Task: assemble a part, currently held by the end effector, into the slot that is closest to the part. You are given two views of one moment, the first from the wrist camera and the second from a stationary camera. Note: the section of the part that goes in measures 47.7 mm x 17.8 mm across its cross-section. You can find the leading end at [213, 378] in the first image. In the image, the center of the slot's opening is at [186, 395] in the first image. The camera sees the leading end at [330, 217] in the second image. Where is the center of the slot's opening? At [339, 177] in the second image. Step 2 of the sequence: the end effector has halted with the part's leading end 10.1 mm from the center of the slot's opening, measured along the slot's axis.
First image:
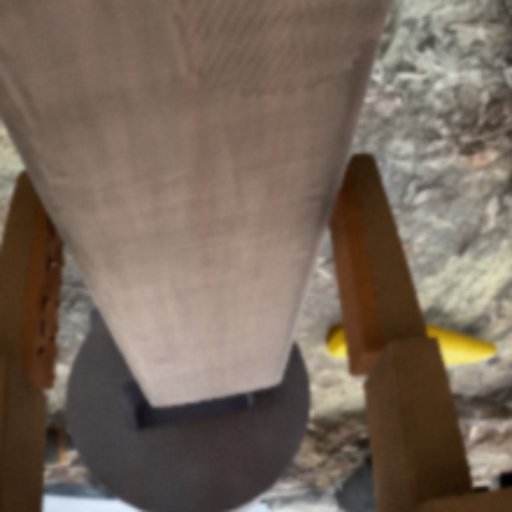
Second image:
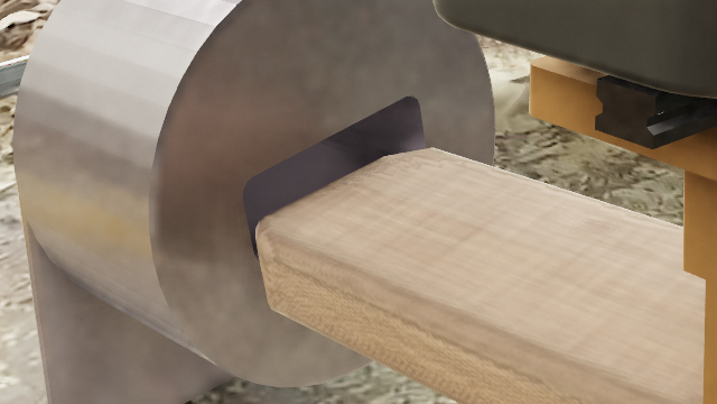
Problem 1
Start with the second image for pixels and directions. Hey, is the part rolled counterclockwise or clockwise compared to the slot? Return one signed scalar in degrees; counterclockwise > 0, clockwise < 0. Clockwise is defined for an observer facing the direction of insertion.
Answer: -1

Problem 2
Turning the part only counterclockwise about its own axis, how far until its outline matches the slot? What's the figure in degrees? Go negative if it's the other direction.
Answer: 1

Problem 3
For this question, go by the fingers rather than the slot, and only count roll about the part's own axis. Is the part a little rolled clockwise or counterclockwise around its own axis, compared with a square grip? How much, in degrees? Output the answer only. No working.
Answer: counterclockwise, 8°

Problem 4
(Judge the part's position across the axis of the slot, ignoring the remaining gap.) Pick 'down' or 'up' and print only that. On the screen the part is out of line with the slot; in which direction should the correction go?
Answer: up

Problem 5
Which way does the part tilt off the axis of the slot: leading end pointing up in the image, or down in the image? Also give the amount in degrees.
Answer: down, 1°

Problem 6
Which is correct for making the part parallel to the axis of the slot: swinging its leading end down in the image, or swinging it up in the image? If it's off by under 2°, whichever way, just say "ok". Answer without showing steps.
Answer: ok

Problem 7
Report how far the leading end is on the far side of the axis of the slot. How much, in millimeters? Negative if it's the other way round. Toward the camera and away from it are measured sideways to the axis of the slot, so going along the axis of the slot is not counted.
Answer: -8

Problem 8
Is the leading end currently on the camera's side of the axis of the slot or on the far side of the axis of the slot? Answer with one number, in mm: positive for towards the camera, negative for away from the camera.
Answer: 8

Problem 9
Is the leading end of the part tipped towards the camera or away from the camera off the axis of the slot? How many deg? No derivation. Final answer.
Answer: away, 1°
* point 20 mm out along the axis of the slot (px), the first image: [182, 381]
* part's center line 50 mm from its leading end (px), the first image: [209, 335]
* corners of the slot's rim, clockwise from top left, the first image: [118, 383], [244, 357], [256, 406], [126, 432]
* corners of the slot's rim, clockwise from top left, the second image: [237, 184], [416, 91], [430, 170], [258, 268]
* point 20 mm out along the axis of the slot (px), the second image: [402, 200]
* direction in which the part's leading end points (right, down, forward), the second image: [-0.63, -0.23, 0.74]
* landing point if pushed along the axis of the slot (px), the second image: [300, 204]
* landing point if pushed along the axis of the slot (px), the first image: [214, 385]

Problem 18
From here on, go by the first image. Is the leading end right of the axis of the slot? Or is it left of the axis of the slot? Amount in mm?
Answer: right, 11 mm

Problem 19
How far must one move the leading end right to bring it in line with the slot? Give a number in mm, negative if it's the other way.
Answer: -11
